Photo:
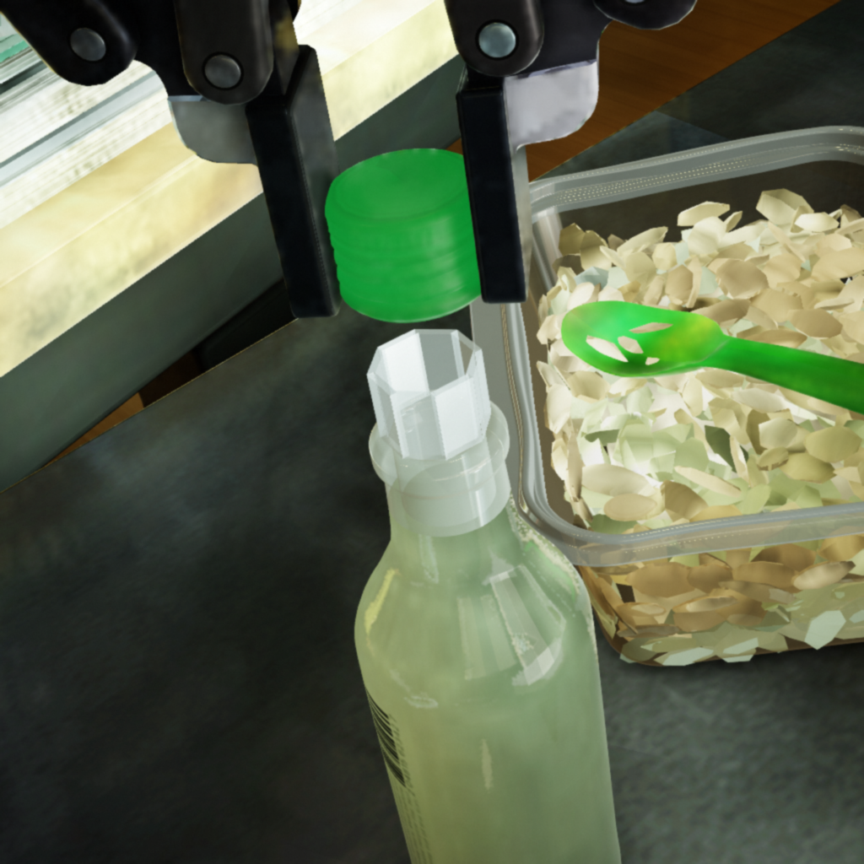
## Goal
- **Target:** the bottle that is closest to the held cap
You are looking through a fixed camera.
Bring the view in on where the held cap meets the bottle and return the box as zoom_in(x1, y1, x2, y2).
zoom_in(170, 130, 650, 610)
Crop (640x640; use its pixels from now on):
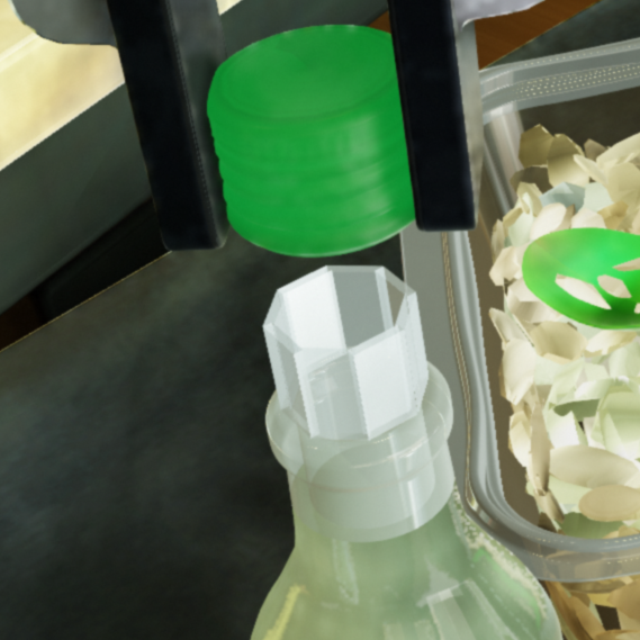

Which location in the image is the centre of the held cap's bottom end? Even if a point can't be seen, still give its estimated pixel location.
[333, 204]

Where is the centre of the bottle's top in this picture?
[339, 309]

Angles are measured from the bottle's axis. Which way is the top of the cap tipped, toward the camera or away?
away

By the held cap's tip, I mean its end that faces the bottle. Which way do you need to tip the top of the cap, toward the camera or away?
toward

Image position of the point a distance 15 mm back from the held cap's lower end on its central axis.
[313, 93]

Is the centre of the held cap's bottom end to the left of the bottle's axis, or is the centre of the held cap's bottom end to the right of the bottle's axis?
Right

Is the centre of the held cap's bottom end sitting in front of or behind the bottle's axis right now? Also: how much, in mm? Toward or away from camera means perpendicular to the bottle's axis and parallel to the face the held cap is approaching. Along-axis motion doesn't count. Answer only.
In front, 10.1 mm

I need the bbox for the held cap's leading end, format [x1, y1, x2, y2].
[230, 149, 438, 263]

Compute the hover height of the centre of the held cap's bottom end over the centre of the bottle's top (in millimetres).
22.8 mm

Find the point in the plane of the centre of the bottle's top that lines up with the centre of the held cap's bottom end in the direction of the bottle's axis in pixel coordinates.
[360, 353]

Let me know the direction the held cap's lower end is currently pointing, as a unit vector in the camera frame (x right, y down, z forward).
[0.15, 0.79, 0.60]
